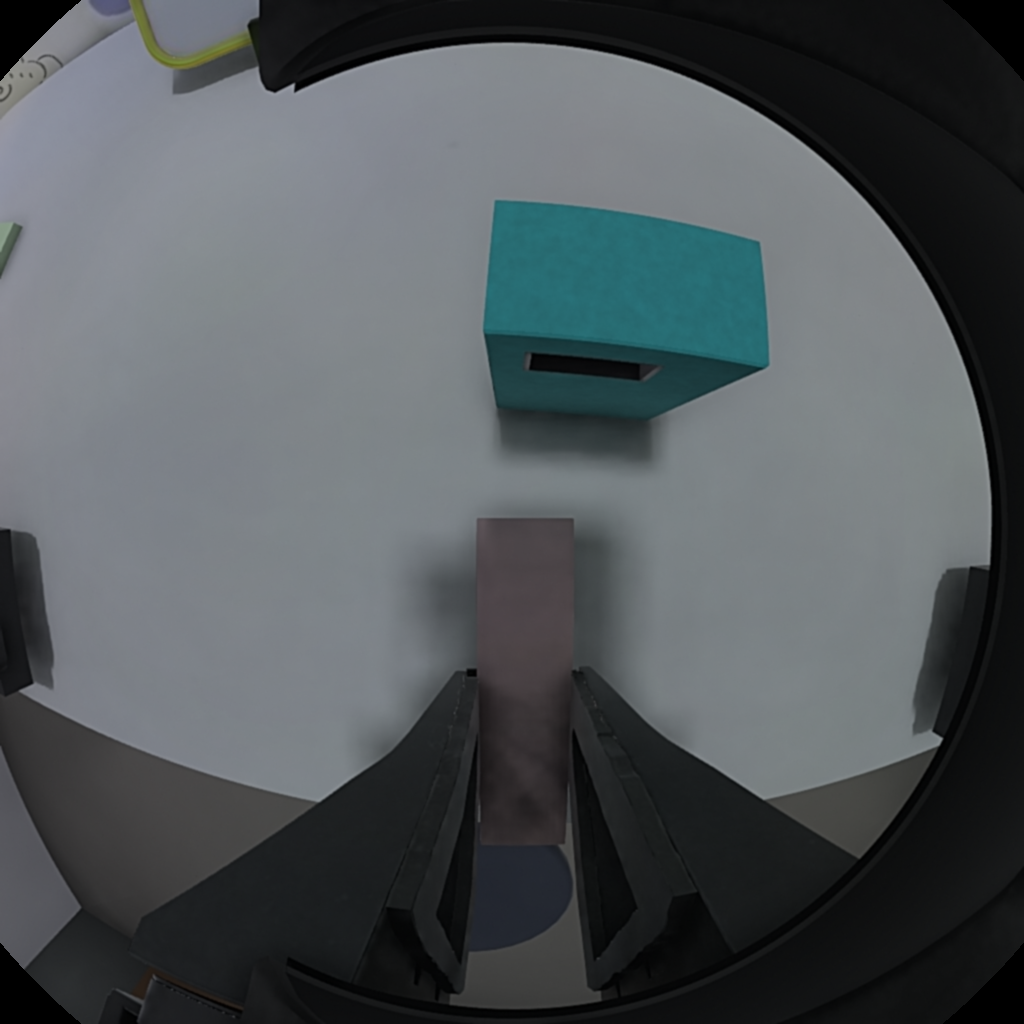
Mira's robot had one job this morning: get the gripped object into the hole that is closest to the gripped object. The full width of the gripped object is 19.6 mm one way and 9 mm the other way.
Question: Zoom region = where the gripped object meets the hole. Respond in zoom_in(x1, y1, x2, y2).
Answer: zoom_in(190, 320, 750, 880)
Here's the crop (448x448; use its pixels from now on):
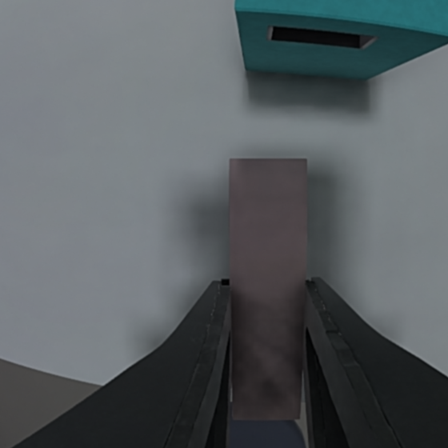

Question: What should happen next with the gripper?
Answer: Swing the gripped object's tail end 4 degrees left and 7 degrees away from the camera, pivoting on its leading end. Shift the gripped object 11 mm right and 10 mm towards the camera. Then guide it straight in.

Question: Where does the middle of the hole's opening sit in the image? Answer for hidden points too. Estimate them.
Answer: (320, 37)

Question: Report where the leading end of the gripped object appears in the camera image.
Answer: (267, 159)

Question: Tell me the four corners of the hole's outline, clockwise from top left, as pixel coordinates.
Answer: (273, 26), (374, 36), (359, 48), (270, 40)

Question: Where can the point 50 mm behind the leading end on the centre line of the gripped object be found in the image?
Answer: (267, 339)

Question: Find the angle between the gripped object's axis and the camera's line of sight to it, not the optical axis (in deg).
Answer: 87 degrees

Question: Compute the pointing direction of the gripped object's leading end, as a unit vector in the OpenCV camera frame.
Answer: [0.00, -1.00, 0.07]

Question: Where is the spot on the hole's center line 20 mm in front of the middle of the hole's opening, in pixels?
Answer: (316, 121)

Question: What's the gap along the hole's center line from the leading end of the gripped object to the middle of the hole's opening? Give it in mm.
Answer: 30 mm

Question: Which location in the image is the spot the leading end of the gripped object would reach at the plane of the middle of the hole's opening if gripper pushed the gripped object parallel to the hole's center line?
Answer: (275, 45)

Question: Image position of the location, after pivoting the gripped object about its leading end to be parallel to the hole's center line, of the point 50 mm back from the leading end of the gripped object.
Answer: (255, 328)
